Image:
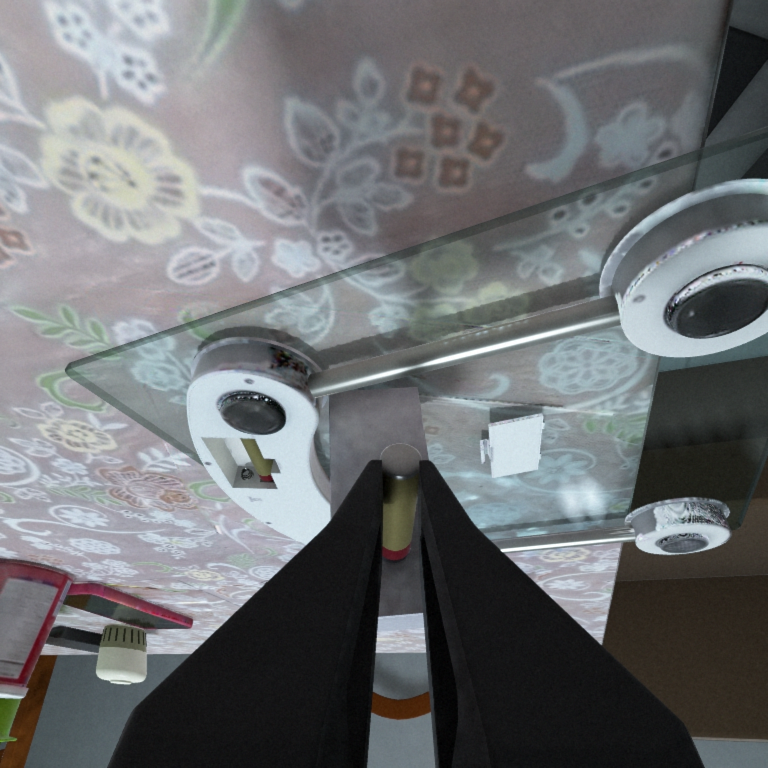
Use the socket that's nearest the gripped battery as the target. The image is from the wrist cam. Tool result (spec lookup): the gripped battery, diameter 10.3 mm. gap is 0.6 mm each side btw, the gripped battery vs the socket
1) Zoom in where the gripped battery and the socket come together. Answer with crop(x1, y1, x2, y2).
crop(330, 440, 480, 590)
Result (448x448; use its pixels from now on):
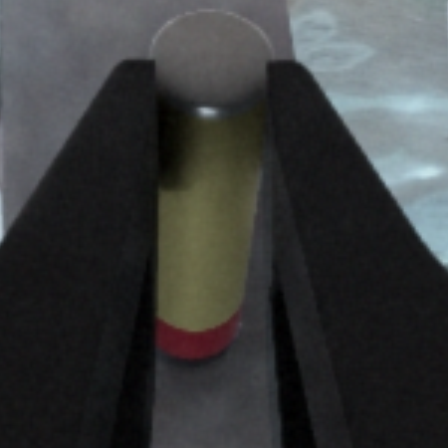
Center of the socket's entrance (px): (187, 312)
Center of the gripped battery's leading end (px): (190, 320)
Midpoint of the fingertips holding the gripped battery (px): (210, 114)
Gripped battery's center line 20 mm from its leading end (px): (199, 215)
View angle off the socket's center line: 19°
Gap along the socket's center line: 4.4 mm
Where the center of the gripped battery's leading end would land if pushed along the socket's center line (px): (189, 334)

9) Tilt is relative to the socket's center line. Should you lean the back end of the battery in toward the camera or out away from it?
toward

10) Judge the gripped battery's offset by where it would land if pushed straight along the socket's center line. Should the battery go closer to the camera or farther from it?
Farther
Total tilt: 9°
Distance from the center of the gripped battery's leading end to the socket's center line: 2.3 mm
